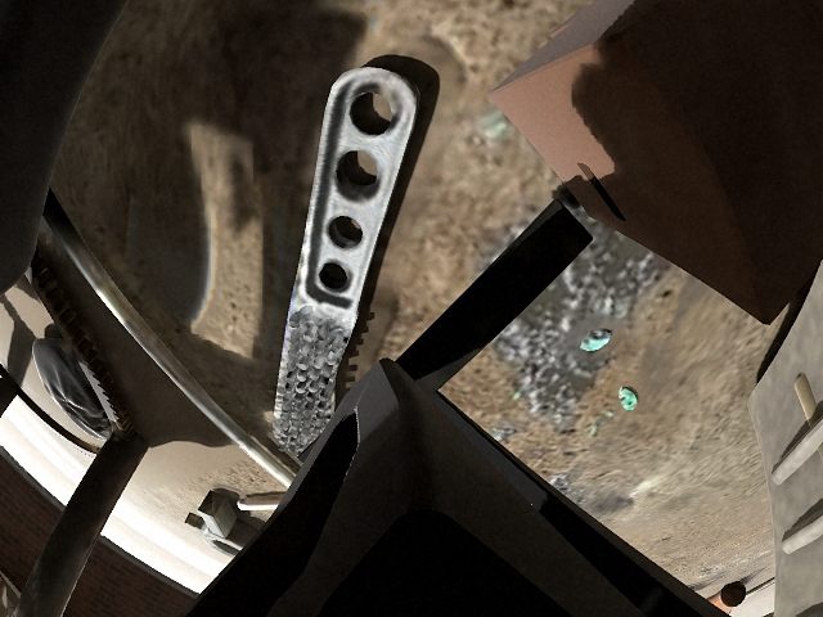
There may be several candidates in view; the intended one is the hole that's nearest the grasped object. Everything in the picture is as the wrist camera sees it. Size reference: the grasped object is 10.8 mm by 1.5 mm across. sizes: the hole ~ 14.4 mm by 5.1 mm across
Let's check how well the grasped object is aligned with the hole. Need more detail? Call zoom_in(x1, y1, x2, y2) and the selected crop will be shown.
zoom_in(370, 100, 650, 380)
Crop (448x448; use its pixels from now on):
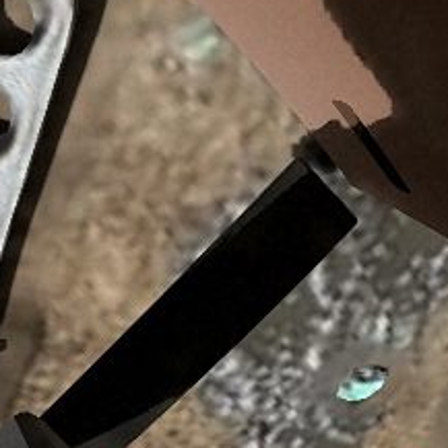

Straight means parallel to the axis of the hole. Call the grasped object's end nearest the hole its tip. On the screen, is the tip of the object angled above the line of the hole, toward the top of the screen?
Yes

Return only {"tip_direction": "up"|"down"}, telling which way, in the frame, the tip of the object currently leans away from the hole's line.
{"tip_direction": "up"}

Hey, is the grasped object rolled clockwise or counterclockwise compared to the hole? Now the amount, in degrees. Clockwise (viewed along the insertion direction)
12.6° counterclockwise

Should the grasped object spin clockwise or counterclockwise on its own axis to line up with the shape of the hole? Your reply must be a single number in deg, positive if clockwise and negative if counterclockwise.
12.6

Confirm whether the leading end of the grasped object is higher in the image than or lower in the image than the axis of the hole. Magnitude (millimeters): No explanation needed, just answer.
0.1 mm lower

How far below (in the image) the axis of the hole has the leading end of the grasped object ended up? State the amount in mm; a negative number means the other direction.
0.1

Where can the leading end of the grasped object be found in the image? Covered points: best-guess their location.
(329, 188)

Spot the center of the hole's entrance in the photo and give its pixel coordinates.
(372, 146)

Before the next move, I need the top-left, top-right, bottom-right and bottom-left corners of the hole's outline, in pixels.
(329, 98), (347, 102), (413, 195), (393, 186)

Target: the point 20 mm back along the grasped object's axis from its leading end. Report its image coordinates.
(213, 306)

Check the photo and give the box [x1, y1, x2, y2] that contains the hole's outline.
[329, 98, 413, 195]

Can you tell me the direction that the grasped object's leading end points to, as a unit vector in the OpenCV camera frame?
[0.66, -0.69, -0.29]

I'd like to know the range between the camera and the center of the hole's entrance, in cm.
7.6 cm

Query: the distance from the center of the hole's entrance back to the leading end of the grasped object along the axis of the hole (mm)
7.6

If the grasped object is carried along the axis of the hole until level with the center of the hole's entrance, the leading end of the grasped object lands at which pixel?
(373, 147)

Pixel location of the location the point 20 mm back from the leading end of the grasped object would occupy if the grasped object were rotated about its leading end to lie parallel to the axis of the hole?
(206, 299)
